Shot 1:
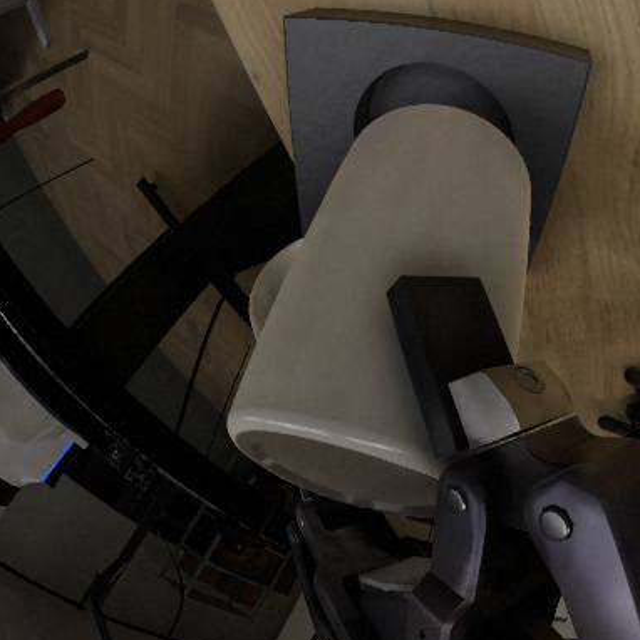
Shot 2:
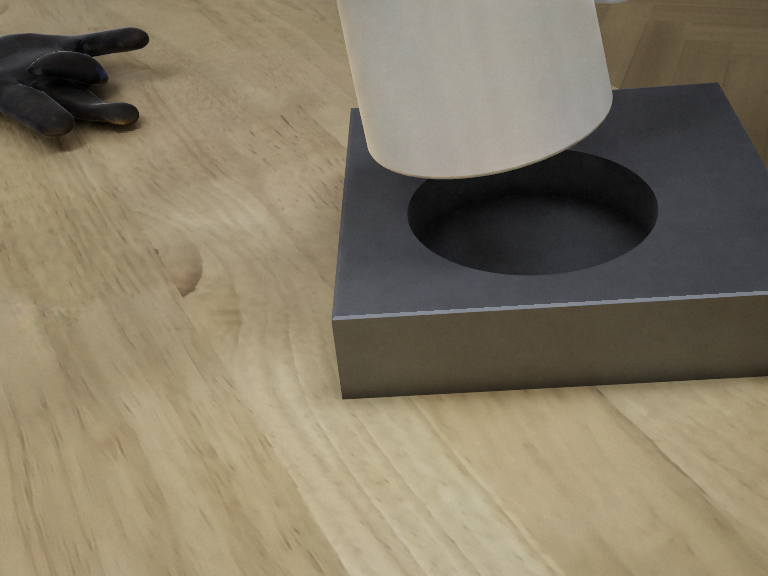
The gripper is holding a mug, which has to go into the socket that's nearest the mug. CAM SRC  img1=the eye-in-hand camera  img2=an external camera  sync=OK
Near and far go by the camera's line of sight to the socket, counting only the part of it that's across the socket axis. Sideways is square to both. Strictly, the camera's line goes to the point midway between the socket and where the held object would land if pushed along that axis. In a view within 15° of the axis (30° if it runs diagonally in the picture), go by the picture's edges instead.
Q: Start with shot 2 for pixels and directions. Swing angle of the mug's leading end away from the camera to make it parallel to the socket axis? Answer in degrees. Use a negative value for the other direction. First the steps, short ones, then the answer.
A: If it were straight, the mug would be seen about 64° from end-on
It's seen about 65° from end-on
Its tail end leans 65 - 64 = 1° farther from the camera, so its leading end points closer to the camera
=> 1
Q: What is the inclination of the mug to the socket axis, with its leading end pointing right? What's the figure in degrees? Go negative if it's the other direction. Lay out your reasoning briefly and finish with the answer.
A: Leading end at (488, 119)
30 mm back along its center line: (471, 37)
If it were straight, that would be at (485, 36)
The difference has a component of 14.2 px left
At about 3.08 px/mm, that's 14.2 / 3.08 = 4.6 mm
Its tail end leans asin(4.6 / 30) = 9° that way, so its leading end points right
=> 9
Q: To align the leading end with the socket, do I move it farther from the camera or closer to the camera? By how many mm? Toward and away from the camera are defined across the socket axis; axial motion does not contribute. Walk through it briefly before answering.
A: Shot 2: leading end at (488, 119), socket at (530, 206)
Shot 1: leading end at (435, 190), socket at (430, 144)
Let g be the gap along the axis, d the offset away from shot 2's camera, and s the offset to the right in shot 2
s ≈ -14.1 mm
In shot 2 it looks 29.8 mm out along the axis: 0.86 g + 0.51 d + 0.01 s = 29.8
In shot 1 it looks 14.7 mm out along the axis: 0.5 g + 0.79 d + 0.35 s = 14.7
Solving: g = 32.1 mm, d = 4.5 mm
=> 4.5 mm closer
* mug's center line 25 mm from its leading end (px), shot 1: (426, 224)
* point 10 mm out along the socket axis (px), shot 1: (423, 152)
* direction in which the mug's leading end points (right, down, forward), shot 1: [0.22, -0.68, 0.70]
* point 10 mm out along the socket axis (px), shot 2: (530, 181)
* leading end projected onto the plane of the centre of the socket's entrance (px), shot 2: (490, 201)
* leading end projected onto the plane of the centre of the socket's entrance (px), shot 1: (454, 159)
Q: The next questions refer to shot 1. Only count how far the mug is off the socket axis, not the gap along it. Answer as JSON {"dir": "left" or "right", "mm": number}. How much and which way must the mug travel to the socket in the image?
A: {"dir": "left", "mm": 14.7}
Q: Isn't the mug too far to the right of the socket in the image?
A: Yes
